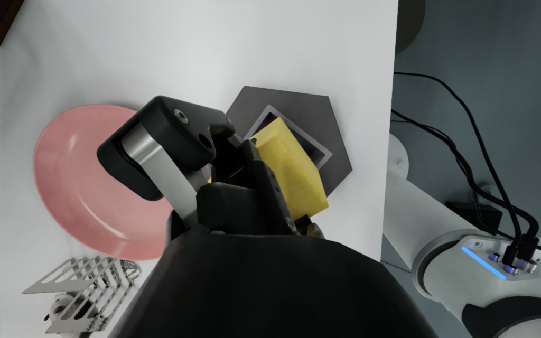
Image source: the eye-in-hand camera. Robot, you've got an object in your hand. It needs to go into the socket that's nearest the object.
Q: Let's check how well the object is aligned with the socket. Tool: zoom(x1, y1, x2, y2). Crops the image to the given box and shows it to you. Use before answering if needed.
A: zoom(190, 40, 400, 250)
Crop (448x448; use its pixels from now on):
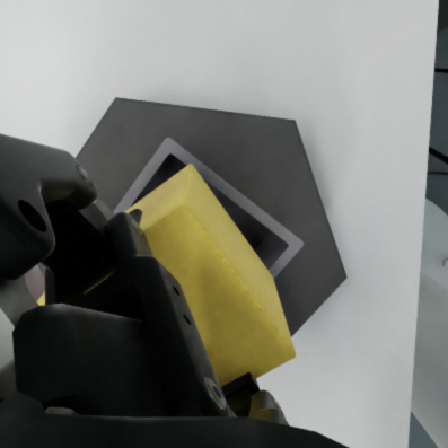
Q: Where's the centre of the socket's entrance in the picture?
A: (185, 257)
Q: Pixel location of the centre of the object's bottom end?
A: (176, 261)
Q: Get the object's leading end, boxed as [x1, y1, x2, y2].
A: [78, 162, 273, 344]
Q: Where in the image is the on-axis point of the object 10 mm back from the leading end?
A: (174, 270)
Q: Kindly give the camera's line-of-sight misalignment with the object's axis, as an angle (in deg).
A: 22°
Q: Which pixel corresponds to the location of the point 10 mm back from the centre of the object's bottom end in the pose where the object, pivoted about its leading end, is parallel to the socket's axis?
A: (175, 268)
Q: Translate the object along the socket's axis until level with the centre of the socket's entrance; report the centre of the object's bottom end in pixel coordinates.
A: (176, 255)
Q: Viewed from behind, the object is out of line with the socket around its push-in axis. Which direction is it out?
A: Clockwise
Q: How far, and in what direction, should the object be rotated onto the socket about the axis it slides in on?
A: 17 degrees counterclockwise
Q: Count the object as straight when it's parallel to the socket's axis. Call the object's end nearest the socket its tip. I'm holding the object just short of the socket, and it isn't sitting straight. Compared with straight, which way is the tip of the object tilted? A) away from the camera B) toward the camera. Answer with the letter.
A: B
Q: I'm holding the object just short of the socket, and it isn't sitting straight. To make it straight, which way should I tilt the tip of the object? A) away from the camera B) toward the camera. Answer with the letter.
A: A
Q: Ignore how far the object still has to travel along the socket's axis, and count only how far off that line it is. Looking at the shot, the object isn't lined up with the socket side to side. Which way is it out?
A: Left
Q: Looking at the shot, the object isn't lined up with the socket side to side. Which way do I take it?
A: Right
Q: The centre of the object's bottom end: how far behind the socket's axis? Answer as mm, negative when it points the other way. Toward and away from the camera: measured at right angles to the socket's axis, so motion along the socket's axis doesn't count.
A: -0.8
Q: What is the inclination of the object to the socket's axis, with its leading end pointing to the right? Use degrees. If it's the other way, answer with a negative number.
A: 2
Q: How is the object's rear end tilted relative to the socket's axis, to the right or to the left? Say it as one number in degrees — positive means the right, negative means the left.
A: -2
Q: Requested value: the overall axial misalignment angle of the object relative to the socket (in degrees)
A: 5°
